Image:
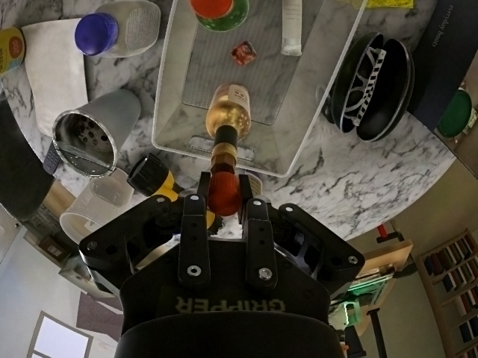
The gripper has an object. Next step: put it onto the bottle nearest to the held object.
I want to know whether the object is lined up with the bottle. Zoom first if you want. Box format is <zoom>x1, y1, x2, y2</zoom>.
<zoom>170, 130, 270, 230</zoom>
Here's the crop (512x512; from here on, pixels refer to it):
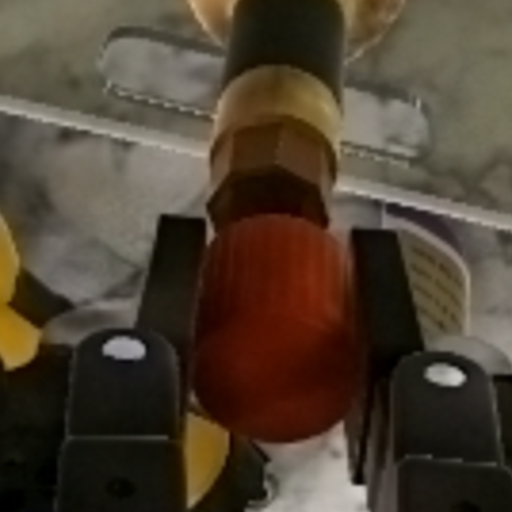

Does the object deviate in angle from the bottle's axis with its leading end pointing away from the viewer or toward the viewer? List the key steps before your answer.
If it were straight, the object would be seen about 41° from end-on
It's seen about 33° from end-on
Its tail end leans 41 - 33 = 8° toward the viewer, so its leading end points away from the viewer
=> away

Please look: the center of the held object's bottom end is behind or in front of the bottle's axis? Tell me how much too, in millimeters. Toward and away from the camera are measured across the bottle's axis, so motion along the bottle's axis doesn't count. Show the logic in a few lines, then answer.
Leading end at (277, 283), bottle at (268, 215)
Gap along the axis ≈ 11.9 mm
Pushed straight on, it lands at (281, 231)
Its miss has a component of 15.2 px away from the viewer
Scale that way ≈ 5.21 px/mm
Offset = 15.2 / 5.21 = 2.9 mm
=> behind, 2.9 mm

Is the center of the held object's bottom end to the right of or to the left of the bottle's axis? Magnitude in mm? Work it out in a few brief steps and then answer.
Leading end at (277, 283), bottle at (268, 215)
Gap along the axis ≈ 11.9 mm
Pushed straight on, it lands at (281, 231)
Its miss has a component of 15.4 px to the right
Scale that way ≈ 6.63 px/mm
Offset = 15.4 / 6.63 = 2.3 mm
=> right, 2.3 mm
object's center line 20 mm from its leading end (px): (274, 367)
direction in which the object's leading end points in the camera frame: [-0.03, -0.52, 0.85]
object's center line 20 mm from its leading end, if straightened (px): (269, 383)
